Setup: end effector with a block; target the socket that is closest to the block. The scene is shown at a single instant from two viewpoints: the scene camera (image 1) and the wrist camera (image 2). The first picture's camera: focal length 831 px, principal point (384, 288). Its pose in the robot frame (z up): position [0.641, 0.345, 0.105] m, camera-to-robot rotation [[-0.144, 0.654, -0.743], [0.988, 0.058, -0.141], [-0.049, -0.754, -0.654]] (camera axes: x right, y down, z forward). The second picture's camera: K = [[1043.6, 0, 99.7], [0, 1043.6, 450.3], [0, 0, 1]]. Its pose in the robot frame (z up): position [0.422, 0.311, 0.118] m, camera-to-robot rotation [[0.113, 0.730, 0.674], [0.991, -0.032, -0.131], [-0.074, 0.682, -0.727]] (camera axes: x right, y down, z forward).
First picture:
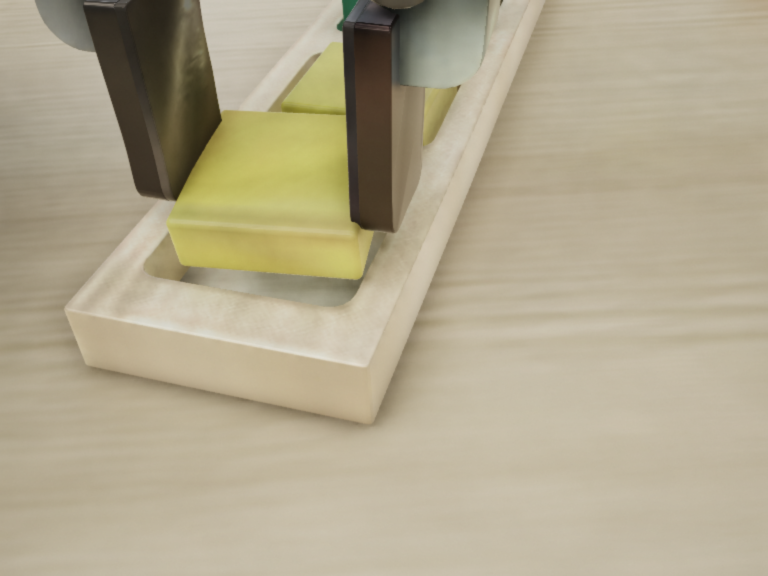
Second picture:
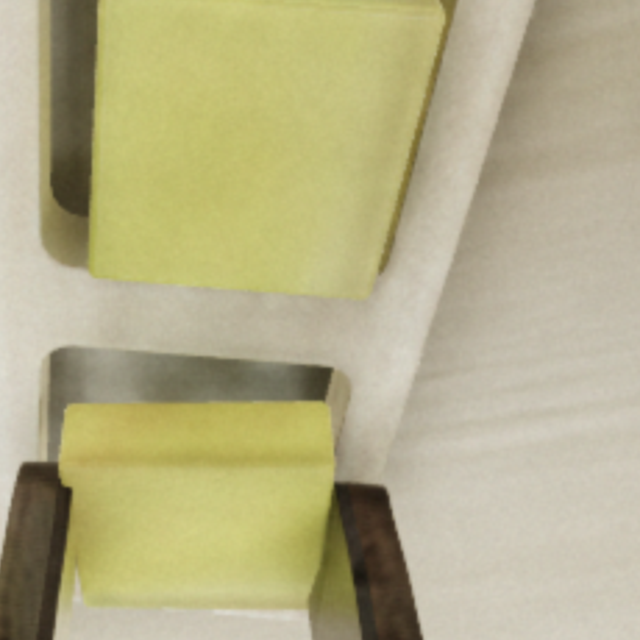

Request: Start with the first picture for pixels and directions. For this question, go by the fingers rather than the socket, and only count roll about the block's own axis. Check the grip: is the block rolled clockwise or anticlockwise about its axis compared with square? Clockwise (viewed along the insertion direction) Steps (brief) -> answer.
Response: Across its leading end, its midline runs from (207, 206) to (379, 218)
Square in the fingers, that would run from (211, 200) to (376, 224)
So it's rolled about 6° anticlockwise
=> anticlockwise
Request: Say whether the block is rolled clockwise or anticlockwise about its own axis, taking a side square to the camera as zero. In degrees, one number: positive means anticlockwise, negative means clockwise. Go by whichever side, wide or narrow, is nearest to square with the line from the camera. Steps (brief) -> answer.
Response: Across its leading end, its midline runs from (207, 206) to (379, 218)
Square to the camera, that would run from (203, 229) to (378, 195)
So it's rolled about 22° clockwise
=> -22
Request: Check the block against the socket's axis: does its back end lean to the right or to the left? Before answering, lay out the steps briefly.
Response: Leading end at (291, 212)
10 mm back along its center line: (283, 169)
If it were straight, that would be at (285, 165)
The difference has a component of 2.5 px to the left
At about 5.74 px/mm, that's 2.5 / 5.74 = 0.4 mm
Its back end leans asin(0.4 / 10) = 2° that way, so its leading end points to the right
=> left
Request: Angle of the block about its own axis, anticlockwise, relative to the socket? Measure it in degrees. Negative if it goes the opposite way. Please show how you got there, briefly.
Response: Across its leading end, its midline runs from (207, 206) to (379, 218)
Matched to the socket, that would run from (211, 199) to (376, 225)
So it's rolled about 7° anticlockwise
=> 7
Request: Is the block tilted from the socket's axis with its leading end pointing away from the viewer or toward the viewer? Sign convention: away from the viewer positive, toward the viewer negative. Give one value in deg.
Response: 6
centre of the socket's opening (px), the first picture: (282, 223)
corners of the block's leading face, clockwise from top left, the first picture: (232, 152), (393, 161), (362, 283), (179, 268)
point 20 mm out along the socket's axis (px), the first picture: (267, 128)
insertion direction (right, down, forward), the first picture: [0.05, 0.75, 0.65]
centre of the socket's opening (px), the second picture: (182, 469)
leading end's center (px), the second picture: (197, 479)
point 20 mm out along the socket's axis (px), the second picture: (179, 582)
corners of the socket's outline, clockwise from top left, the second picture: (38, 343), (357, 369), (302, 574), (38, 552)
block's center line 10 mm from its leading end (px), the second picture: (196, 540)
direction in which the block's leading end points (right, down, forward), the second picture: [0.07, -0.76, 0.64]
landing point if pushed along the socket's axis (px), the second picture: (197, 467)
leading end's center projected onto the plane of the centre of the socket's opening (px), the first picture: (293, 222)
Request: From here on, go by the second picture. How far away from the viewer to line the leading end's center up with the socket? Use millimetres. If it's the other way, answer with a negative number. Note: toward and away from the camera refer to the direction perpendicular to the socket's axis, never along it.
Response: 0.5
